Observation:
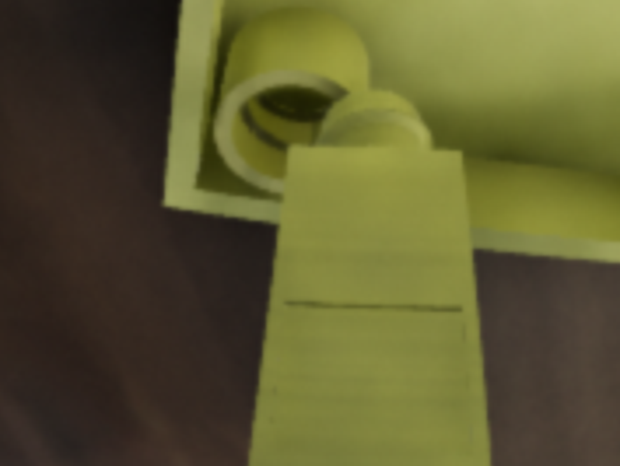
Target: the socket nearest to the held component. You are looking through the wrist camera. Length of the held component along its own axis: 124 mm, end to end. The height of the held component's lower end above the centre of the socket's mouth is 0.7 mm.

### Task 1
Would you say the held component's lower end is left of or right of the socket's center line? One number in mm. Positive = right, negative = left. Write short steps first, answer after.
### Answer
Leading end at (371, 129), socket at (291, 135)
Gap along the axis ≈ 0.7 mm
Pushed straight in, it lands at (371, 127)
Its miss has a component of 80.0 px right
Scale that way ≈ 4.91 px/mm
Offset = 80.0 / 4.91 = 16.3 mm
Answer: +16.3
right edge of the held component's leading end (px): (422, 131)
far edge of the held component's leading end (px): (369, 169)
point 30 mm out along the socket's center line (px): (282, 234)
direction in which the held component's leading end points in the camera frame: [0.08, -0.47, 0.88]
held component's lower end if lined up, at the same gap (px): (291, 137)
